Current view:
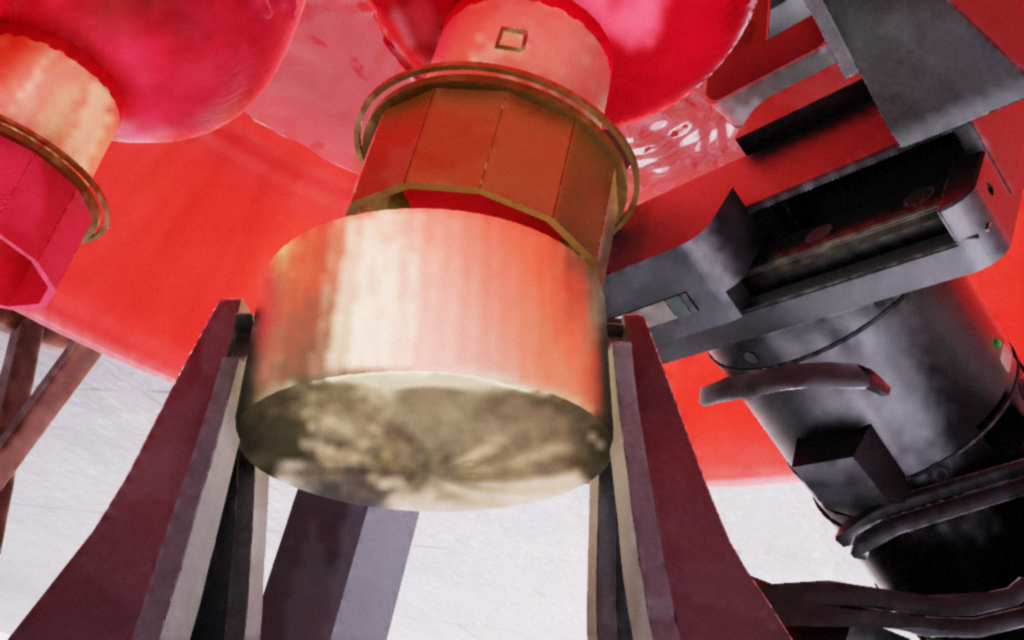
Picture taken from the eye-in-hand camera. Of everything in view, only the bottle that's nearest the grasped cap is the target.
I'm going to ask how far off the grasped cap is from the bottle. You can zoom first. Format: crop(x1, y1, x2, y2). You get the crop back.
crop(240, 0, 800, 560)
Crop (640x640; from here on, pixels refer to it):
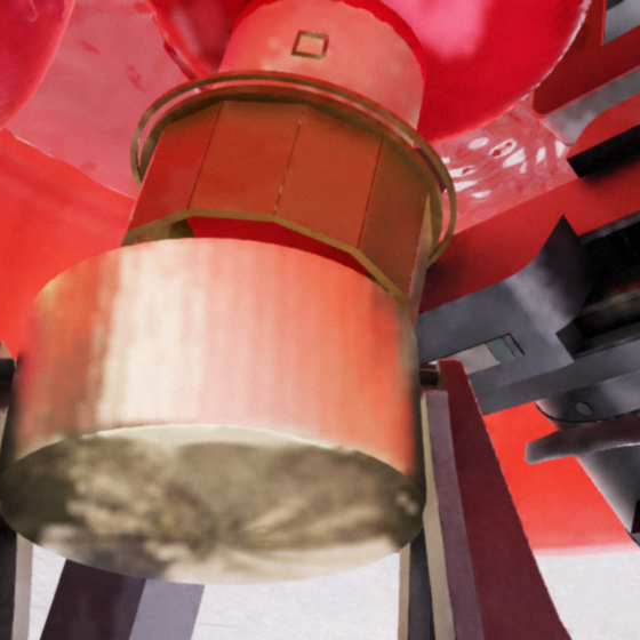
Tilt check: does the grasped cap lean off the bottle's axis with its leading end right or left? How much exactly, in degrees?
Left, 11 deg
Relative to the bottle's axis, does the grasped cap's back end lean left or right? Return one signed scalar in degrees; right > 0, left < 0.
11
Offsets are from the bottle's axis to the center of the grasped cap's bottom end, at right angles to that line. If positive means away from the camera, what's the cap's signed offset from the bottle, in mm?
-8.9 mm
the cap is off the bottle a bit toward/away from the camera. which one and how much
toward, 8.9 mm
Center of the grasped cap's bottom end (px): [222, 349]
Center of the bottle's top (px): [261, 308]
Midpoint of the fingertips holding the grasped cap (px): [221, 374]
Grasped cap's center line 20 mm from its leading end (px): [214, 502]
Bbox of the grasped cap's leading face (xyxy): [24, 235, 415, 433]
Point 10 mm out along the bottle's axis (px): [244, 371]
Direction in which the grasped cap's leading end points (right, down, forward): [0.01, -0.87, 0.49]
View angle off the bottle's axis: 58 deg
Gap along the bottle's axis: 0.0127 m
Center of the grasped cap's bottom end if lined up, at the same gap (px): [239, 388]
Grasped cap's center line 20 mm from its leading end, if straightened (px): [180, 498]
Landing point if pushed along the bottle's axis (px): [246, 266]
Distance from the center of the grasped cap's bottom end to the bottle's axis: 0.0095 m
